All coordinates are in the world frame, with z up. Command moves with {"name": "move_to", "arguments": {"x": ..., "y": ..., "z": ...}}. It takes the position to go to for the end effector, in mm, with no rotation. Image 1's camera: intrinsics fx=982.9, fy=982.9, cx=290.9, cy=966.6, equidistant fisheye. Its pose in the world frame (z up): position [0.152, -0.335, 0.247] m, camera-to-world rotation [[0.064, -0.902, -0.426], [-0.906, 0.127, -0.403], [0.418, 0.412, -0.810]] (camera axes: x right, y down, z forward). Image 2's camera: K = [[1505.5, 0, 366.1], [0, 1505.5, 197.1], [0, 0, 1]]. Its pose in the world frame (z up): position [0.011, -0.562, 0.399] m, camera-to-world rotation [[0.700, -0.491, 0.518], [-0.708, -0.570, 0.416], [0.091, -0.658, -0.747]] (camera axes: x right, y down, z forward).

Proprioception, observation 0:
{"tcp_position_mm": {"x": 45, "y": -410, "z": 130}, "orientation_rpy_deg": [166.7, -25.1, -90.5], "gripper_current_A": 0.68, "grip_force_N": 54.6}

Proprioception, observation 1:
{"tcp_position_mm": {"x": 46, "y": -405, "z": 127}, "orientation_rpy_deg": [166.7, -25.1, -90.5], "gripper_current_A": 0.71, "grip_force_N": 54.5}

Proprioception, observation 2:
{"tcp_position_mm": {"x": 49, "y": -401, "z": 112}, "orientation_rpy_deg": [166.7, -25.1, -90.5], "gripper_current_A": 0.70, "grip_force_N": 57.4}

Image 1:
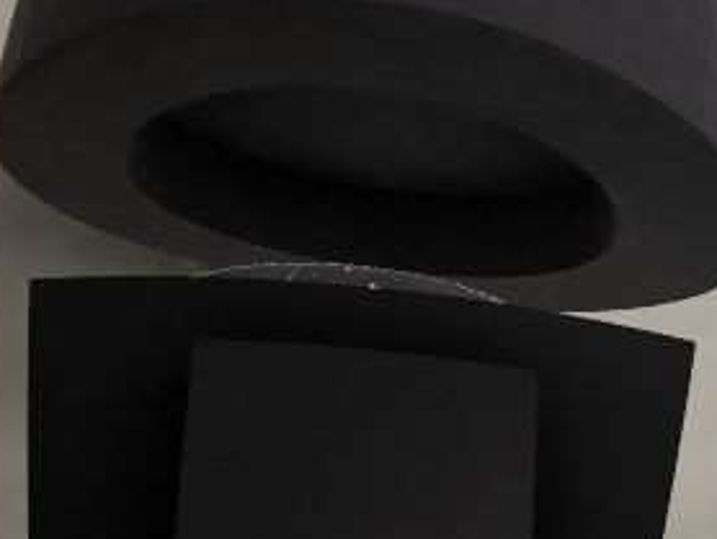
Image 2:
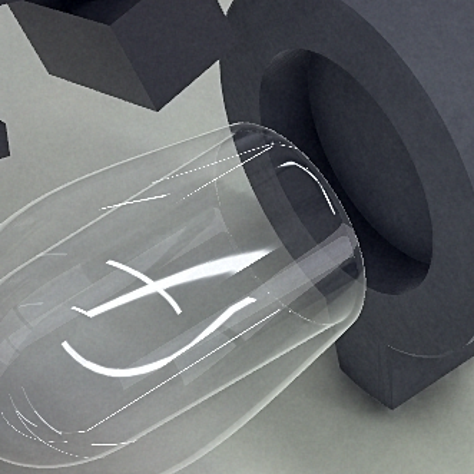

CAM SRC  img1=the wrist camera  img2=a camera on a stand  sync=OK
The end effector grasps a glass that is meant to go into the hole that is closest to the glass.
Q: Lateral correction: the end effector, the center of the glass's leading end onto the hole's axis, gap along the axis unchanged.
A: {"name": "move_to", "arguments": {"x": 49, "y": -399, "z": 118}}
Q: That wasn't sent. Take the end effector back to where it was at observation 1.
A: {"name": "move_to", "arguments": {"x": 46, "y": -405, "z": 127}}
